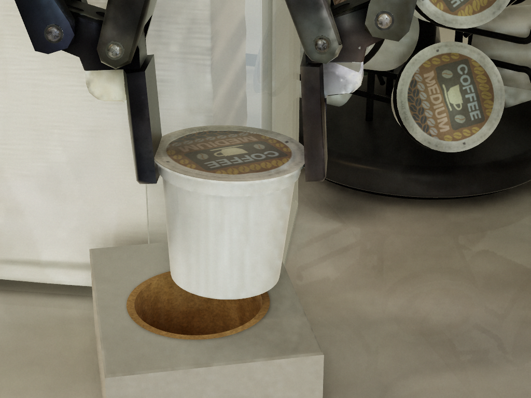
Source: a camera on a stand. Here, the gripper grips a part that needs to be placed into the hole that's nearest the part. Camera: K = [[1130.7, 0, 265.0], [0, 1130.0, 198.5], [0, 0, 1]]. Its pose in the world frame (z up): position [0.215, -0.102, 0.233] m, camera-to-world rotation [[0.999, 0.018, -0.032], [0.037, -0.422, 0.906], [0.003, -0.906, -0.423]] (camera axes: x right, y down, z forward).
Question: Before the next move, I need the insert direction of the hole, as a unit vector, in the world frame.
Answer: [0.00, 0.00, -1.00]
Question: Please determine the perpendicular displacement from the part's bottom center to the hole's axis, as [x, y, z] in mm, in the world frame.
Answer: [-9.0, -2.2, 0.0]
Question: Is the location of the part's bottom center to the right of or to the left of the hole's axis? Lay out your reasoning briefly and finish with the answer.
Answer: Bottom at (225, 275), hole at (198, 301)
Gap along the axis ≈ 9.1 mm
Pushed straight in, it lands at (225, 298)
Its miss has a component of 27.1 px right
Scale that way ≈ 2.95 px/mm
Offset = 27.1 / 2.95 = 9.2 mm
Final answer: Right
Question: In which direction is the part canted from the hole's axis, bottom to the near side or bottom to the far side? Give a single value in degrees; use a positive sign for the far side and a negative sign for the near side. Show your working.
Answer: Bottom at (225, 275)
30 mm back along its center line: (228, 193)
If it were straight, that would be at (223, 194)
The difference has a component of 1.4 px to the far side
At about 1.28 px/mm, that's 1.4 / 1.28 = 1.1 mm
Its upper end leans asin(1.1 / 30) = 2° that way, so its bottom points to the near side
Final answer: -2
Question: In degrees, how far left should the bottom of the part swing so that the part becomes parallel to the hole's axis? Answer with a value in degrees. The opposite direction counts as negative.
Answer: -3
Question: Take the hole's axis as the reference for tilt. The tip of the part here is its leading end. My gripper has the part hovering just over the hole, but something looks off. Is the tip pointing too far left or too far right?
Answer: Too far left.
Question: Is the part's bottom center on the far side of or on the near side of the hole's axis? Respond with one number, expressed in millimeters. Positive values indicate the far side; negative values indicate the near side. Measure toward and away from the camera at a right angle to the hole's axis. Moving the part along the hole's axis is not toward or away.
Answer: +1.4
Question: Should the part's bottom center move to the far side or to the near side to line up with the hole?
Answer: Near side
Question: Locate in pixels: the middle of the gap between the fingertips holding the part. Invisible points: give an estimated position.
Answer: (232, 180)
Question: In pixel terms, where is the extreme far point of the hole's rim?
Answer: (198, 270)
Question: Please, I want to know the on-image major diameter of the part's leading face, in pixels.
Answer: 109 px
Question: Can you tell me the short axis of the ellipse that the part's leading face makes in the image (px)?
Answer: 49 px
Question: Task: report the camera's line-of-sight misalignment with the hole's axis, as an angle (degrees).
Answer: 60°
